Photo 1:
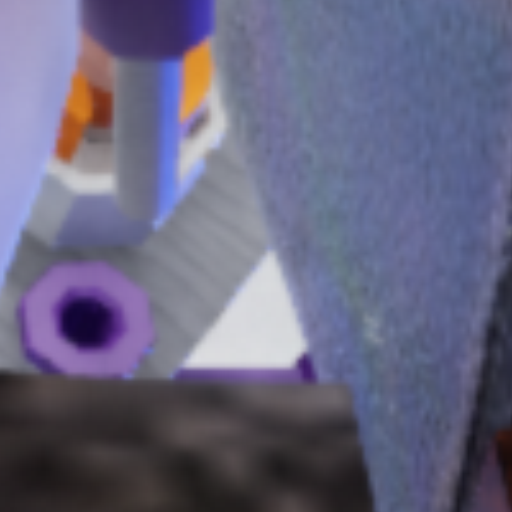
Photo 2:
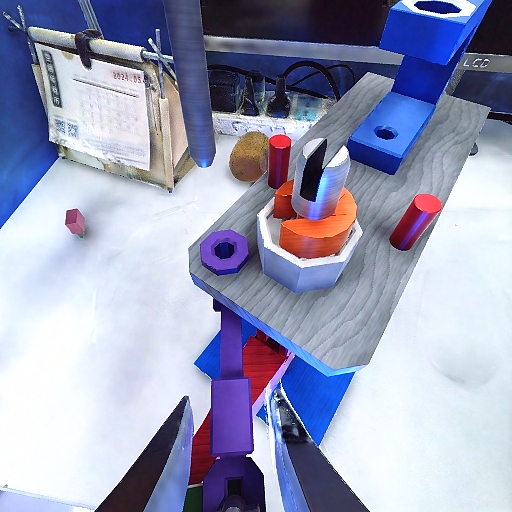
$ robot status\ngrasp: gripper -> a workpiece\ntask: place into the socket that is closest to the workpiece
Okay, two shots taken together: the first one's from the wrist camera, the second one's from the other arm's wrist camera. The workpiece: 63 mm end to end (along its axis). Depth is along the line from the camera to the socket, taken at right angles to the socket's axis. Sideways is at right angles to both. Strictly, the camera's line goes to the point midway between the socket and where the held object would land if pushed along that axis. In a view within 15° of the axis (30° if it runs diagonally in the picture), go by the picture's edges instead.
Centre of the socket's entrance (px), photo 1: (89, 319)
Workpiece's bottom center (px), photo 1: (145, 208)
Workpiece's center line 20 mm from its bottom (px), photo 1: (146, 121)
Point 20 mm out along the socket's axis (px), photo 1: (124, 259)
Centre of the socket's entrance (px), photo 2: (224, 248)
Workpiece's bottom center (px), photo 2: (204, 165)
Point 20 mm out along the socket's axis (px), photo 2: (217, 213)
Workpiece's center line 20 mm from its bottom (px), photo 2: (192, 80)
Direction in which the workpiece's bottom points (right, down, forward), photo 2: [0.01, 0.73, 0.68]
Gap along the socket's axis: 37.2 mm
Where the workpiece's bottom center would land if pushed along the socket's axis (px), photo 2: (220, 244)
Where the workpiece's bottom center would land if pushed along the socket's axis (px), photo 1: (76, 328)
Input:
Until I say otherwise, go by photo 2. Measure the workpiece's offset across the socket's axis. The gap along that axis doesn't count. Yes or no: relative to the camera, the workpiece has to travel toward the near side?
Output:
Yes
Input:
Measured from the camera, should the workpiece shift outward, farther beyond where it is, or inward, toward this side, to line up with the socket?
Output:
Inward
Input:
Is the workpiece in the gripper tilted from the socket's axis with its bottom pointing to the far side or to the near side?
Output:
Near side
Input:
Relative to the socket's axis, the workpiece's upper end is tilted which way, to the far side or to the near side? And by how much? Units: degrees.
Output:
14 degrees to the far side
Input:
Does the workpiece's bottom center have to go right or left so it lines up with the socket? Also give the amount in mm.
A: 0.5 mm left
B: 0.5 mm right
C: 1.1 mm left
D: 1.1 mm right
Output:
D
